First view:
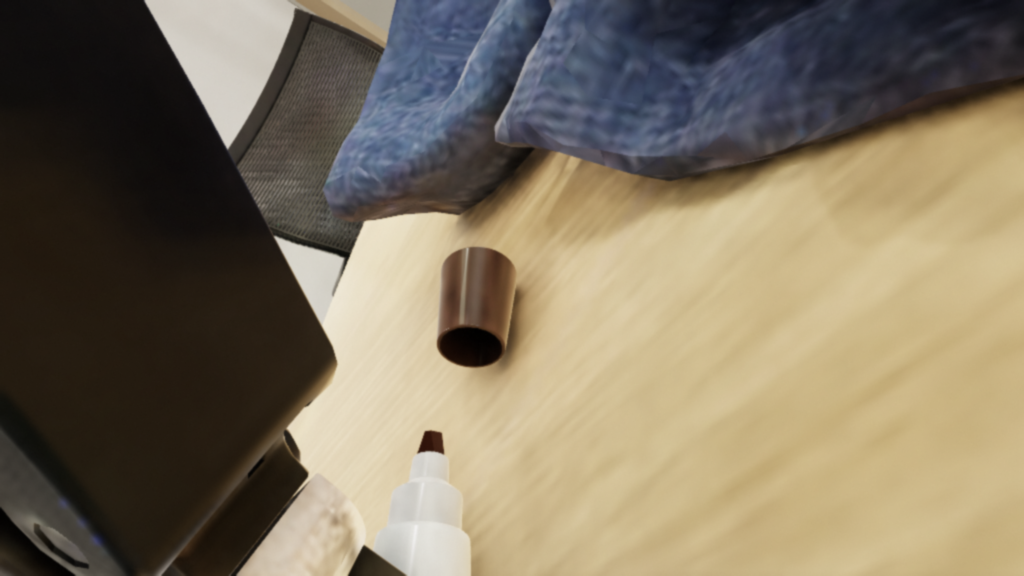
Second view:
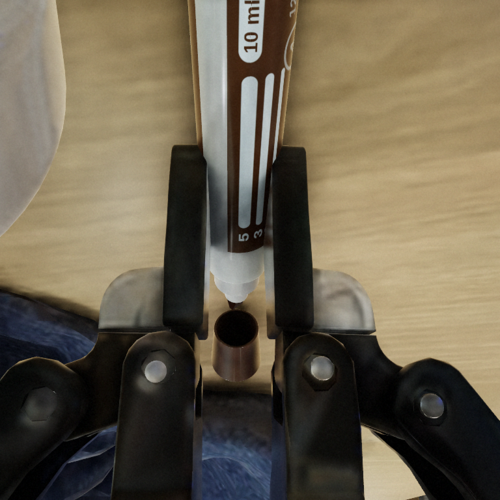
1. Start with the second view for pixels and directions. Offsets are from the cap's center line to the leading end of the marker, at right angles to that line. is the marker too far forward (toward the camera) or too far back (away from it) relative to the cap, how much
too far forward, 6 mm
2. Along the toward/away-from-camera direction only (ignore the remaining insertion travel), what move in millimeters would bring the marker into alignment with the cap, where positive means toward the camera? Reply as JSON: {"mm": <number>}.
{"mm": -6}
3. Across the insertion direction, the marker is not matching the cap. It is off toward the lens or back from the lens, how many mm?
Toward the lens, 6 mm.
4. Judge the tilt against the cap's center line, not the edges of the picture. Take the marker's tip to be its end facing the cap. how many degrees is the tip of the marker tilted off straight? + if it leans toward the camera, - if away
+3.2°
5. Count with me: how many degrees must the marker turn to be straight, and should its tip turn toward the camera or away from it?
3.2 degrees, away from the camera.
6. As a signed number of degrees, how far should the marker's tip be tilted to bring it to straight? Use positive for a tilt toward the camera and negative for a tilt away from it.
-3.2°
